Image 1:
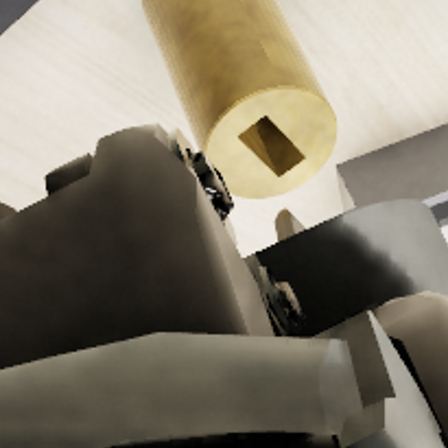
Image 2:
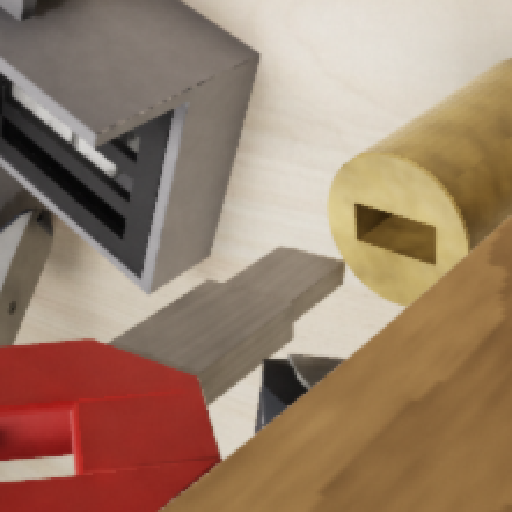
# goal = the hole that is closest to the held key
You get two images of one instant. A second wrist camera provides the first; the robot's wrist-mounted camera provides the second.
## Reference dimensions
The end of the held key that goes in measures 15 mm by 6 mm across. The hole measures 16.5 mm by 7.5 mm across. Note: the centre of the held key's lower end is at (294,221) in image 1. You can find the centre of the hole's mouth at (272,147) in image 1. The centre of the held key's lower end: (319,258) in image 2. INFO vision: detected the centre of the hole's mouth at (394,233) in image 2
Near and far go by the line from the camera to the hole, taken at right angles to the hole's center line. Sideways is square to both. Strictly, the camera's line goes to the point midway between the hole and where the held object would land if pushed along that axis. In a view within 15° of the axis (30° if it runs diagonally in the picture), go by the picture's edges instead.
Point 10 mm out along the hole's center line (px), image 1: (288,182)
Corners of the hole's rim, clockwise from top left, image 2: (354,202), (436,226), (436,266), (356,239)
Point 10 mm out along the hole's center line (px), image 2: (360,260)
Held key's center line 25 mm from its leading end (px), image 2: (228,323)
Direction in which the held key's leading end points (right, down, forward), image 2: [0.59, -0.28, 0.76]
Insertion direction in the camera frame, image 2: [0.68, -0.37, 0.63]
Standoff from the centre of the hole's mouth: 17.0 mm
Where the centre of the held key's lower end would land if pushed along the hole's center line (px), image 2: (380,213)
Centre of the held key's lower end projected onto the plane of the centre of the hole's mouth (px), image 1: (269,163)

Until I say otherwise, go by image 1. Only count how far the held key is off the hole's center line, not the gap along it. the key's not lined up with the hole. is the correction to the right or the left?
to the right

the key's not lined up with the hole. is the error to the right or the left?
to the left

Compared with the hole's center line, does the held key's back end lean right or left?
Left

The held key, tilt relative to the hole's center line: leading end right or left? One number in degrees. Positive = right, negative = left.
8.5

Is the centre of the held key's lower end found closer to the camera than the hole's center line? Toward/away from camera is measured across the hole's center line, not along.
No

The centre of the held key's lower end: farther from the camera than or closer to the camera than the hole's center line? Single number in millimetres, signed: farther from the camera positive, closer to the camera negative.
3.6

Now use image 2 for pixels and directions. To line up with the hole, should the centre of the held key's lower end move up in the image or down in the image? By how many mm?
4.2 mm down
